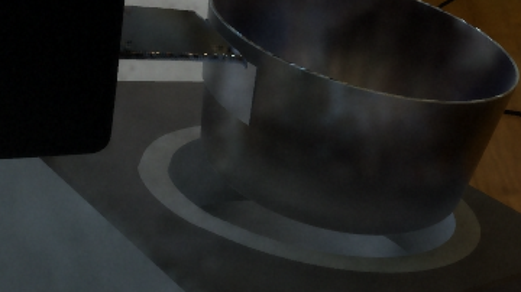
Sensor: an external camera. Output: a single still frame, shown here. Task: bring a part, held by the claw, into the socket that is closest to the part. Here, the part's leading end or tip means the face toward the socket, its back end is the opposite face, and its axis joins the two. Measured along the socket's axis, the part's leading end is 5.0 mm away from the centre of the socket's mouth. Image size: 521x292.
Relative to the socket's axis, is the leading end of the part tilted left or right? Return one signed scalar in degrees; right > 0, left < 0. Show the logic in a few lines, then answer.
Leading end at (333, 160)
20 mm back along its center line: (358, 66)
If it were straight, that would be at (357, 61)
The difference has a component of 2.0 px right
At about 5.49 px/mm, that's 2.0 / 5.49 = 0.4 mm
Its back end leans asin(0.4 / 20) = 1° that way, so its leading end points left
=> -1
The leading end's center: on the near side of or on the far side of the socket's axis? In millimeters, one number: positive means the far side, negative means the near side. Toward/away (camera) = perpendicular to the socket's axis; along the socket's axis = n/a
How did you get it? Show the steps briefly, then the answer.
Leading end at (333, 160), socket at (316, 186)
Gap along the axis ≈ 5.0 mm
Pushed straight in, it lands at (328, 184)
Its miss has a component of 5.3 px to the far side
Scale that way ≈ 1.86 px/mm
Offset = 5.3 / 1.86 = 2.8 mm
=> 2.8
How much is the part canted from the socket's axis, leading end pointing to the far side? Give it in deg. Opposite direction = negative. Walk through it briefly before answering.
Leading end at (333, 160)
20 mm back along its center line: (358, 66)
If it were straight, that would be at (357, 61)
The difference has a component of 3.5 px to the near side
At about 1.16 px/mm, that's 3.5 / 1.16 = 3.0 mm
Its back end leans asin(3.0 / 20) = 9° that way, so its leading end points to the far side
=> 9
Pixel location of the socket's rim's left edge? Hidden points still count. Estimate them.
(172, 152)
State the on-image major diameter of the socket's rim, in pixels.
292 px
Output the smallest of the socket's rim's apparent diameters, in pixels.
108 px
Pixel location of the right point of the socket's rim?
(455, 219)
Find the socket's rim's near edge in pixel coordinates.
(300, 248)
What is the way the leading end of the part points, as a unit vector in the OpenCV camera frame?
[-0.26, 0.83, 0.50]
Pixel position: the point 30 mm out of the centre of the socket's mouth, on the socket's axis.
(351, 34)
